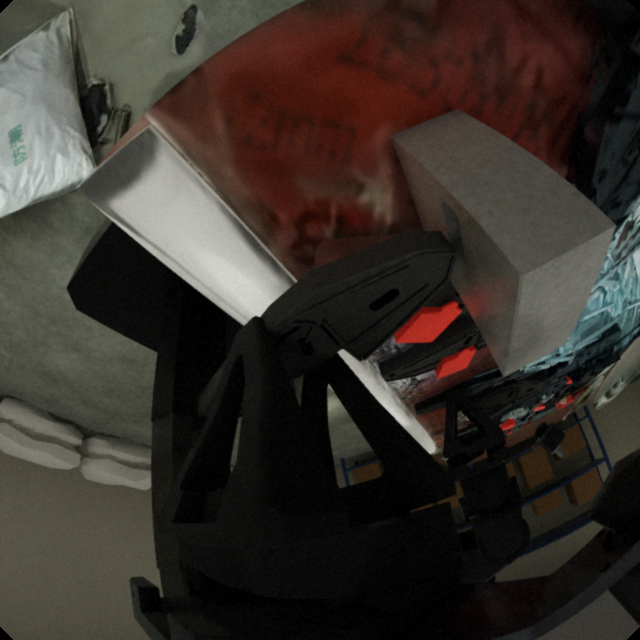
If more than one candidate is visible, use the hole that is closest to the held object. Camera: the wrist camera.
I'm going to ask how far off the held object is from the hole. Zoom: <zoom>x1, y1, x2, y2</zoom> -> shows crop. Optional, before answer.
<zoom>150, 140, 500, 490</zoom>
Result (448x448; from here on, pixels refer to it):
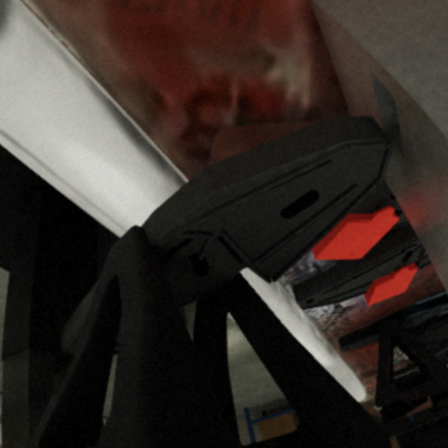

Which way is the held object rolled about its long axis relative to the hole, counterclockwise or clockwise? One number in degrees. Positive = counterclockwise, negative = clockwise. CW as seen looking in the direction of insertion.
2

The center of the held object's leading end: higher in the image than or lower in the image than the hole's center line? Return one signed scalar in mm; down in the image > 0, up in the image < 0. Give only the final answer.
2.8

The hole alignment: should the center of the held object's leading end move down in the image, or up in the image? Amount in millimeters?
up, 2.8 mm

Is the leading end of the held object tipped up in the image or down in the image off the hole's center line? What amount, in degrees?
up, 11°

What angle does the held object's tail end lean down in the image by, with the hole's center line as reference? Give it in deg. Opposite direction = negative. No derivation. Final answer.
11

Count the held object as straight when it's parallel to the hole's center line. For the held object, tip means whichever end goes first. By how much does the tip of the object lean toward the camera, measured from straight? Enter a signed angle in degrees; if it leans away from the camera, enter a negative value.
10°

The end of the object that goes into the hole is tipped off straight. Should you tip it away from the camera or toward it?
away

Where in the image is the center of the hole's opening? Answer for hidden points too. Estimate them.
(388, 116)

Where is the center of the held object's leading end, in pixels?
(383, 130)

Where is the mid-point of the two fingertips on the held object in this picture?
(174, 255)

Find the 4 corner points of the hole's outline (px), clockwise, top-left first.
(369, 69), (394, 97), (404, 160), (383, 130)

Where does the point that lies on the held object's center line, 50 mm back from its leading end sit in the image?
(238, 235)

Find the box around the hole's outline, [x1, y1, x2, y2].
[369, 69, 404, 160]

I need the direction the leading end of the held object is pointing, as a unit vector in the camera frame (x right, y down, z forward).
[0.72, -0.54, -0.44]

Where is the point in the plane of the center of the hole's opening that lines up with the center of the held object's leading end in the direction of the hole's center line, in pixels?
(393, 125)

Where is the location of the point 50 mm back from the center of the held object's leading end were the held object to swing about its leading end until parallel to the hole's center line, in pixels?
(212, 212)

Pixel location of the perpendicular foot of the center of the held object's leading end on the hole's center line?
(378, 120)
